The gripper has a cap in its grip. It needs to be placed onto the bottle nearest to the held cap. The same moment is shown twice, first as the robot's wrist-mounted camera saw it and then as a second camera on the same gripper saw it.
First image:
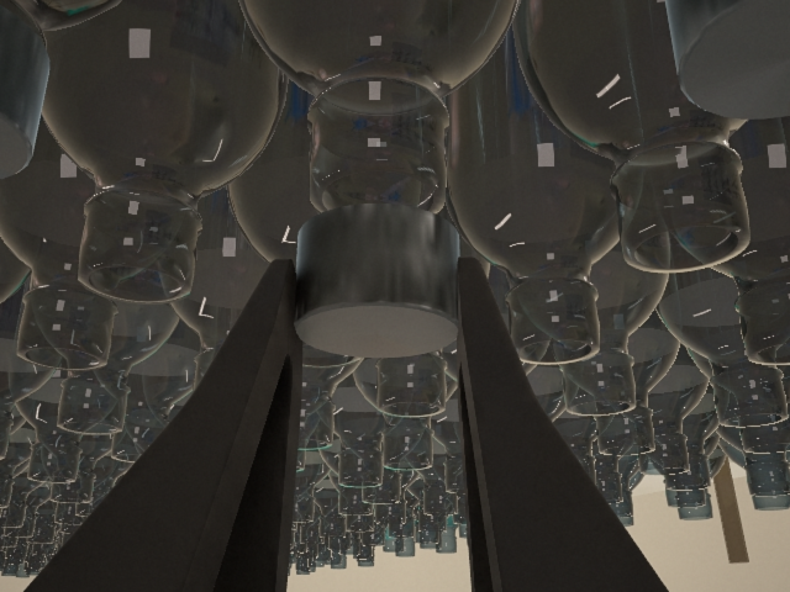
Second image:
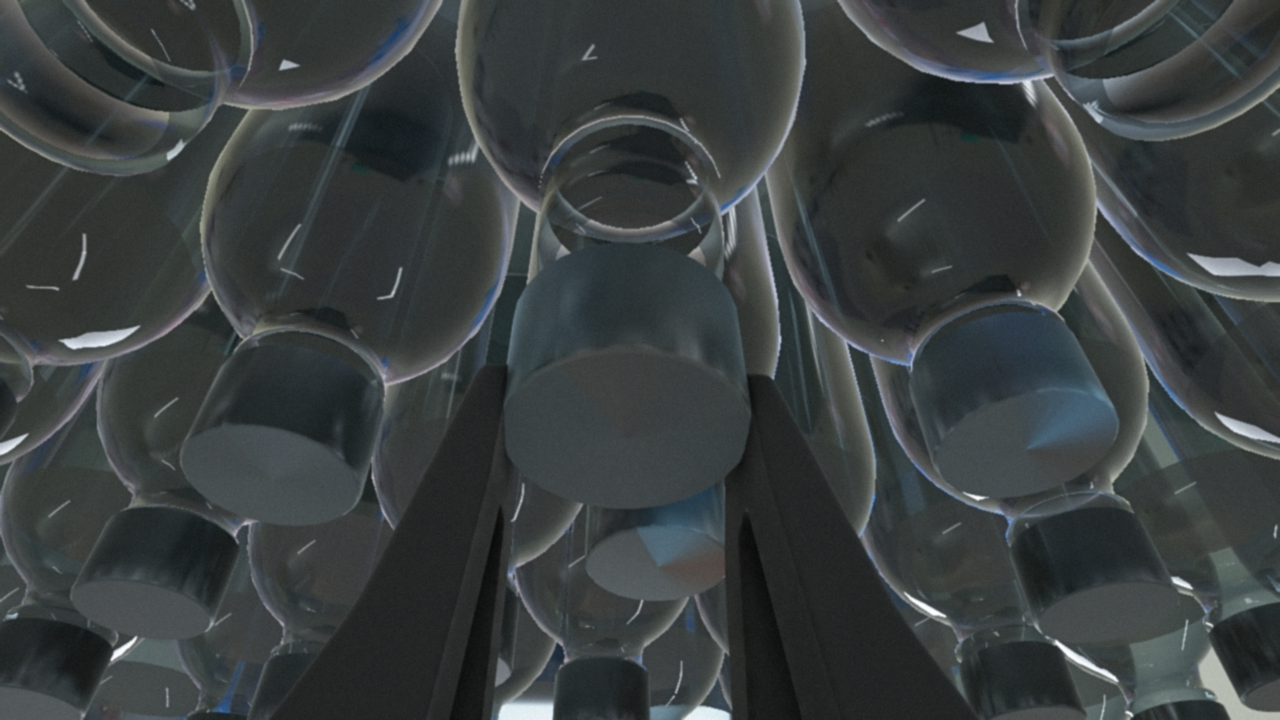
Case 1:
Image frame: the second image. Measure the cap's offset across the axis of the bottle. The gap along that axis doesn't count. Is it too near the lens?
No
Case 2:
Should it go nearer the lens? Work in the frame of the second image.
Yes
